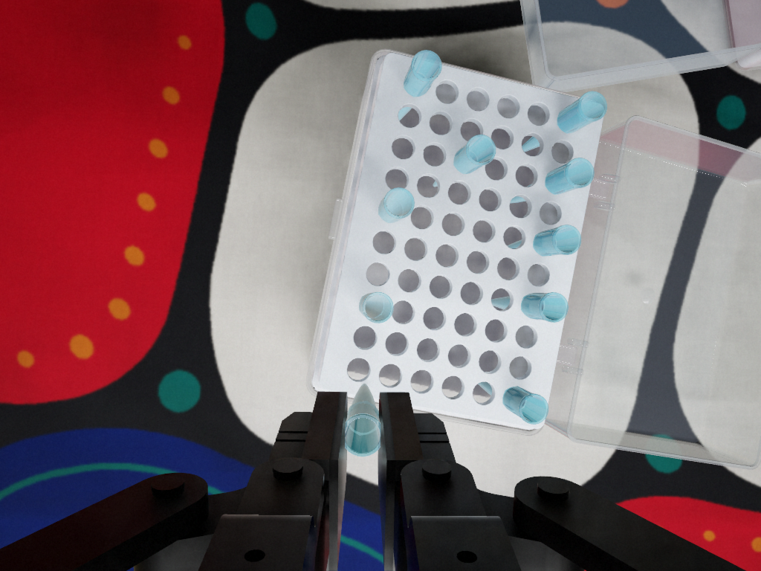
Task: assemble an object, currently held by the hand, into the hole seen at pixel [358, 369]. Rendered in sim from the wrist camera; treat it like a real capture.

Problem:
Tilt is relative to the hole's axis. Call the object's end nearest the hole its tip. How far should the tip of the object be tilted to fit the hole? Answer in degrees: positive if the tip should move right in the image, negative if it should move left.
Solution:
-6°
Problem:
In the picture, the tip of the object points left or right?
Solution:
right
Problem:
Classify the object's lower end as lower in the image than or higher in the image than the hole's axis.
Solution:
Lower
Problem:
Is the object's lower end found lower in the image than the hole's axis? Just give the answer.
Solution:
Yes
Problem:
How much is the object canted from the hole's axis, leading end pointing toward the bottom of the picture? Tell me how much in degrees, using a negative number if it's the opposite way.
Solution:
0
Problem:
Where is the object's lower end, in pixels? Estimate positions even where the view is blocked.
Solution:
[364, 385]
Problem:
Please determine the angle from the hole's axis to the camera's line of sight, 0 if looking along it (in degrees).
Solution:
9°
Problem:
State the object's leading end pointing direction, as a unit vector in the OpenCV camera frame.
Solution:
[-0.02, 0.00, 1.00]
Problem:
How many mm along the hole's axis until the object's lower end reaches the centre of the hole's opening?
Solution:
Hard to tell when looking along the axis: probably 0 to 18 mm. A look from the side would help.
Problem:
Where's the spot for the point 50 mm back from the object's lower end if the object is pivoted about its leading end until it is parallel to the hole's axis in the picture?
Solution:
[383, 415]
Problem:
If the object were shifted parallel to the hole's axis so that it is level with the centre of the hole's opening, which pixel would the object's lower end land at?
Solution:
[364, 385]
